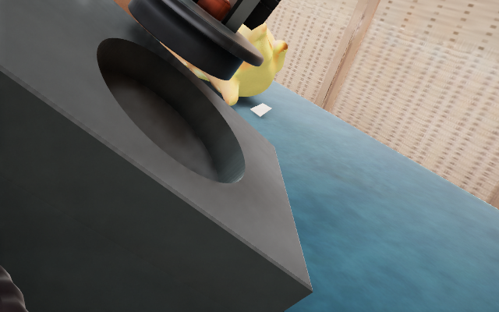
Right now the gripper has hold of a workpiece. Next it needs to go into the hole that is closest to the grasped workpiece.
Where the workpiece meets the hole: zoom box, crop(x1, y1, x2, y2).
crop(70, 0, 340, 270)
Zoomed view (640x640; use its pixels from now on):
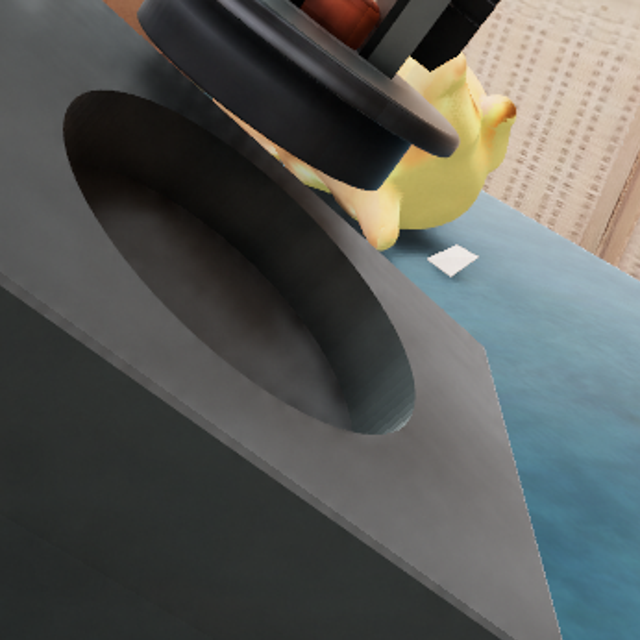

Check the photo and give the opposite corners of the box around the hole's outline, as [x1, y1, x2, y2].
[63, 89, 415, 434]

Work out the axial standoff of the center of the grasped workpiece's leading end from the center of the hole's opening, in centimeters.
0.9

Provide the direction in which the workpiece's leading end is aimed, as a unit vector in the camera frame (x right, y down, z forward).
[-0.61, 0.74, 0.30]

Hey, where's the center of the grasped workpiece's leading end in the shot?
(265, 102)

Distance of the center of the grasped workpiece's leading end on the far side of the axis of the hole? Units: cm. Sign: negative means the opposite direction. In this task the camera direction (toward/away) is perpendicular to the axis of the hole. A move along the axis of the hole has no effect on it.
3.1

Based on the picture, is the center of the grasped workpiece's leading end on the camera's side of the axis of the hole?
no

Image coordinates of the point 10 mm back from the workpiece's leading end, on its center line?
(297, 54)

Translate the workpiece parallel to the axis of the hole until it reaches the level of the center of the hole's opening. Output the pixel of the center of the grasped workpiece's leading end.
(229, 141)

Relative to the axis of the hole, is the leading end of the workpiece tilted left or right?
right

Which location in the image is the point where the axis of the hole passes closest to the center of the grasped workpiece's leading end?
(304, 215)

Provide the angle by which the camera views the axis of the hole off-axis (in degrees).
69.0

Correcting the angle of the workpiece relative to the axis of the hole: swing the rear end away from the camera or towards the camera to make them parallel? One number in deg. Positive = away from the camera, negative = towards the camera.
-3.3

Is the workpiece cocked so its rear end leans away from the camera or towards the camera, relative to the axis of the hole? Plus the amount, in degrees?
3.3° away

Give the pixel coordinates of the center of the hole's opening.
(262, 257)
